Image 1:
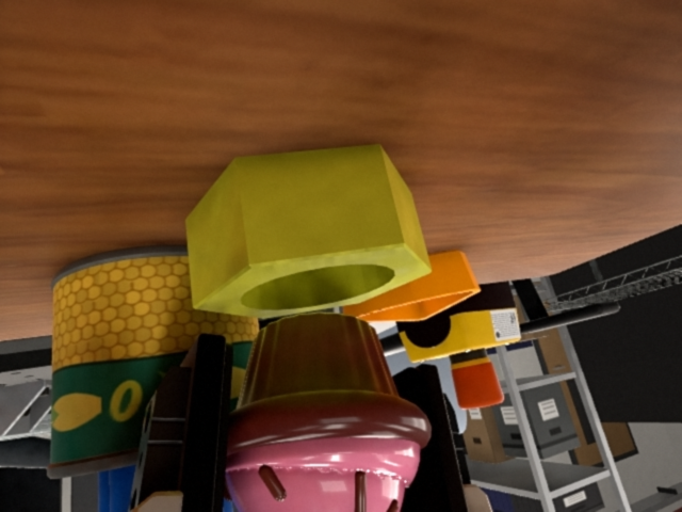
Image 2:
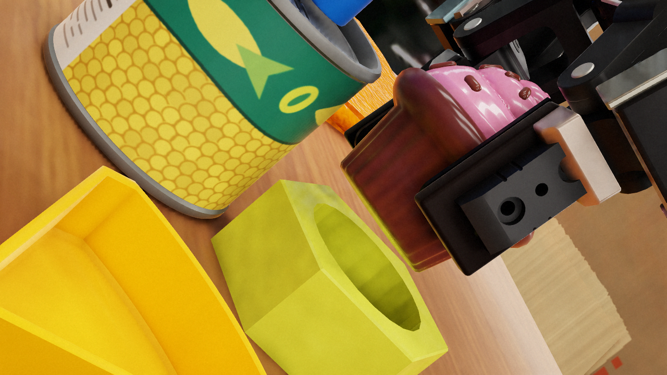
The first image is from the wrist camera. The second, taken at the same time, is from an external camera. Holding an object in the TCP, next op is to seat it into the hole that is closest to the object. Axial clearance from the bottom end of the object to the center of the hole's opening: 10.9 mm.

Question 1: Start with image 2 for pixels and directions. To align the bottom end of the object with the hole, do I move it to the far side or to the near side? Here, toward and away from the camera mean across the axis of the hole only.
far side

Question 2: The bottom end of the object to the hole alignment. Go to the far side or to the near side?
far side

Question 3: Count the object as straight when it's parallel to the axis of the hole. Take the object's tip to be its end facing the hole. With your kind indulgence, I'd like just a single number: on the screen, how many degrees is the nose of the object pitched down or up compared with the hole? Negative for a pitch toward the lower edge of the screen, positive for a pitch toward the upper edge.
+4.0°

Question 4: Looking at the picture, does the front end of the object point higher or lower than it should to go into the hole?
higher

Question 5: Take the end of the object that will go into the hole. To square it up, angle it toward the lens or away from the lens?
Away from the lens
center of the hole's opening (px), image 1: x=319, y=290
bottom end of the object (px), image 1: x=316, y=338
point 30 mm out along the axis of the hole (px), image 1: x=340, y=410
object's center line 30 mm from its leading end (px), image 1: x=321, y=459
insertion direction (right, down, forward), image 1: [-0.19, -0.94, 0.30]
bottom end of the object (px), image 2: x=377, y=218
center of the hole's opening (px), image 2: x=367, y=265
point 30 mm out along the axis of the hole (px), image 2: x=459, y=191
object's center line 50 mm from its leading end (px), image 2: x=543, y=101
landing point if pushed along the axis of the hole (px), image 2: x=344, y=246
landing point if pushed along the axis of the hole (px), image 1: x=309, y=299
